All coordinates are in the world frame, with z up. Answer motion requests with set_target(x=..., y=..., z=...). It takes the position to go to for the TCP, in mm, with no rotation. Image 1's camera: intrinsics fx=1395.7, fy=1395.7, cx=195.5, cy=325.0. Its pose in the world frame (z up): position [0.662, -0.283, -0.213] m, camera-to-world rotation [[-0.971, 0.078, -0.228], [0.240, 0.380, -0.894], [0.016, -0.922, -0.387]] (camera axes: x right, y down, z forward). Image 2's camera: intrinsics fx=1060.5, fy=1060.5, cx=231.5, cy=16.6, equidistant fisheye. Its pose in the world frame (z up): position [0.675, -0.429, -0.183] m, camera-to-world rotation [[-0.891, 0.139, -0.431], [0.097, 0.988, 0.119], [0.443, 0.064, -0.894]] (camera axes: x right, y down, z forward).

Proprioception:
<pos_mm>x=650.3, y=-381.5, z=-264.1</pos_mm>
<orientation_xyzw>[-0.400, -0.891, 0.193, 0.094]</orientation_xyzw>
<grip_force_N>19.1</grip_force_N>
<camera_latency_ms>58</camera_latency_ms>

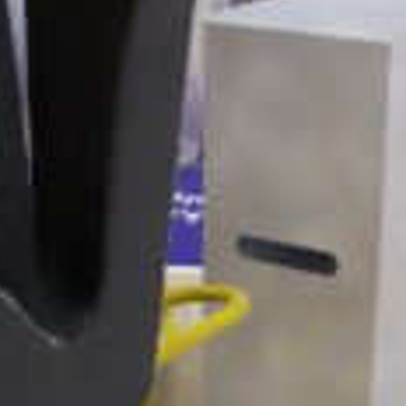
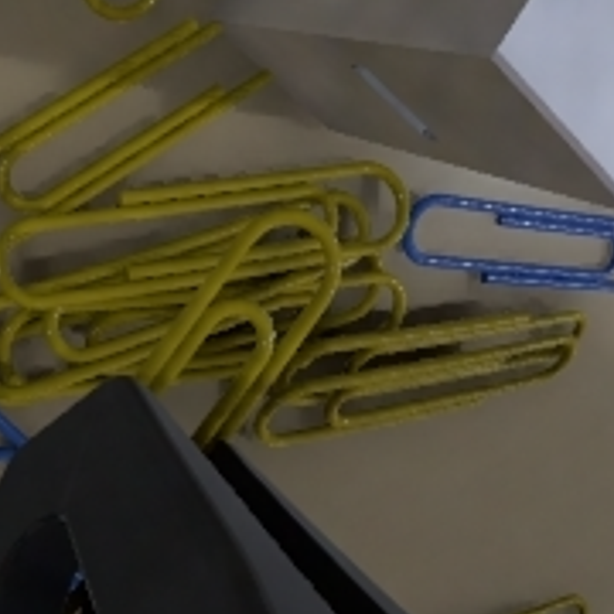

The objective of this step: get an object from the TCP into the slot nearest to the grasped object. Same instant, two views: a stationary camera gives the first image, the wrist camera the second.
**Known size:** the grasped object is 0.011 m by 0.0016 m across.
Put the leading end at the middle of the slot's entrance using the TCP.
set_target(x=641.3, y=-390.2, z=-264.3)
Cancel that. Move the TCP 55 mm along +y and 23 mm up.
set_target(x=650.3, y=-326.5, z=-241.1)
